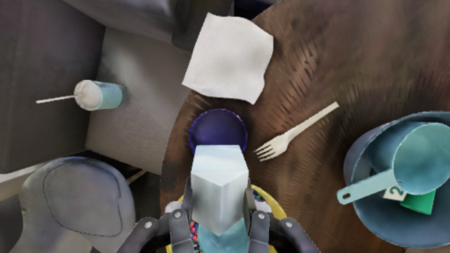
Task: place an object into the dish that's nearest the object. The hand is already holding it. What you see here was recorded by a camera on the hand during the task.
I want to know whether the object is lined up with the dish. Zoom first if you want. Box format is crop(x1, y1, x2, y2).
crop(160, 100, 310, 250)
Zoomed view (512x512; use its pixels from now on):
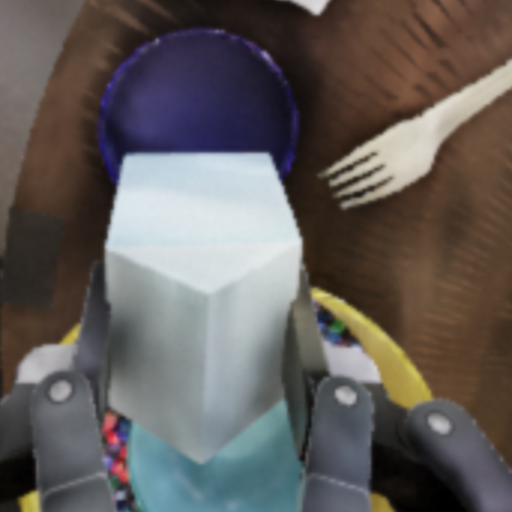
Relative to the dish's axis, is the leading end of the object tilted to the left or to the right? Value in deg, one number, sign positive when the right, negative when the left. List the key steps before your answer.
Leading end at (195, 219)
50 mm back along its center line: (205, 320)
If it were straight, that would be at (174, 286)
The difference has a component of 30.2 px to the right
At about 3.81 px/mm, that's 30.2 / 3.81 = 7.9 mm
Its tail end leans asin(7.9 / 50) = 9° that way, so its leading end points to the left
So: -9
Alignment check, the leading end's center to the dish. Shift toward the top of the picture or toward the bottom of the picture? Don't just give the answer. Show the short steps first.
Leading end at (195, 219), dish at (196, 130)
Gap along the axis ≈ 68.7 mm
Pushed straight in, it lands at (211, 167)
Its miss has a component of 36.3 px toward the bottom of the picture
Scale that way ≈ 2.15 px/mm
Offset = 36.3 / 2.15 = 16.9 mm
So: Up
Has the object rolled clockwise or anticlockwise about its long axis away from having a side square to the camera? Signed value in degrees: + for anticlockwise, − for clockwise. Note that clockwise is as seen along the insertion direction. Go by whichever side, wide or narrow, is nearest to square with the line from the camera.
-7
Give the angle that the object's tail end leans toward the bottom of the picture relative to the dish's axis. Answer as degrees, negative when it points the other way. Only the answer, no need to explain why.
+11
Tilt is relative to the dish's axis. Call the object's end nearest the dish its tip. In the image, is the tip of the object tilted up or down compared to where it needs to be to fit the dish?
up
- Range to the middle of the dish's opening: 27.2 cm
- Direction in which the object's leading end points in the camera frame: [-0.10, -0.33, 0.94]
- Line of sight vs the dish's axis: 13°
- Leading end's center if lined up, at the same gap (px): (175, 171)
